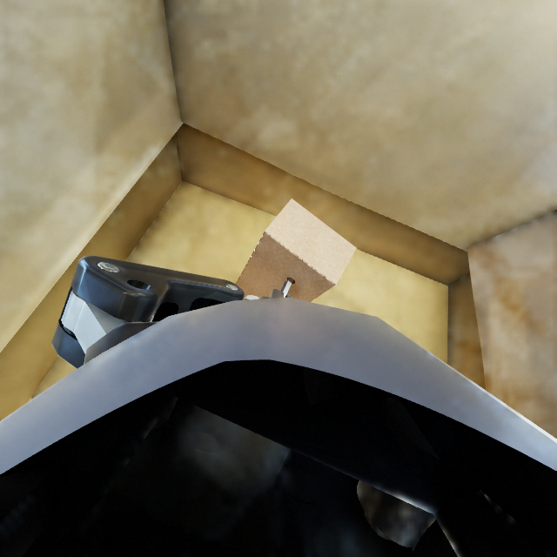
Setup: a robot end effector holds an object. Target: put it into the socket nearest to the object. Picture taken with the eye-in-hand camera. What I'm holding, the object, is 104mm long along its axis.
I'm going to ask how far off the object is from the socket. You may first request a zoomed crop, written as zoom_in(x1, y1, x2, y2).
zoom_in(240, 210, 340, 310)
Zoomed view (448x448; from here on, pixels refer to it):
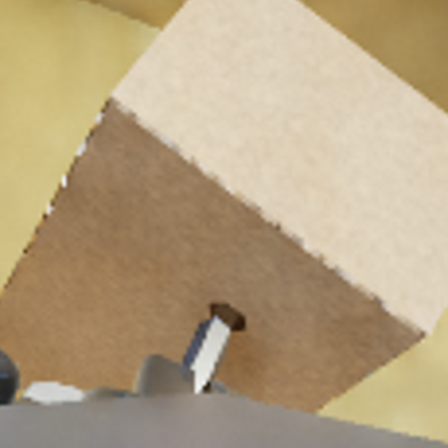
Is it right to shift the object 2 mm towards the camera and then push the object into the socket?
No. That move goes the wrong way. Tilt the object's tail end 8° left and 12° away from the camera, pivoting on its leading end. Shift the object 2 mm away from the camera. Then push it straight in.
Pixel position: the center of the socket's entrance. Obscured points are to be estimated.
(227, 316)
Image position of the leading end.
(216, 330)
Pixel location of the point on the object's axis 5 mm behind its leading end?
(205, 354)
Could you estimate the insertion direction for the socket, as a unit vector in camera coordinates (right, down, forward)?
[0.51, -0.72, 0.48]
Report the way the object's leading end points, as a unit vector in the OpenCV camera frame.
[0.33, -0.68, 0.65]
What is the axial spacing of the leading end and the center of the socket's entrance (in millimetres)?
4
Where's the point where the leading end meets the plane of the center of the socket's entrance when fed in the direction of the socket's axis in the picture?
(229, 311)
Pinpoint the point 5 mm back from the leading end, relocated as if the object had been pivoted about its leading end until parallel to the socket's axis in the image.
(199, 355)
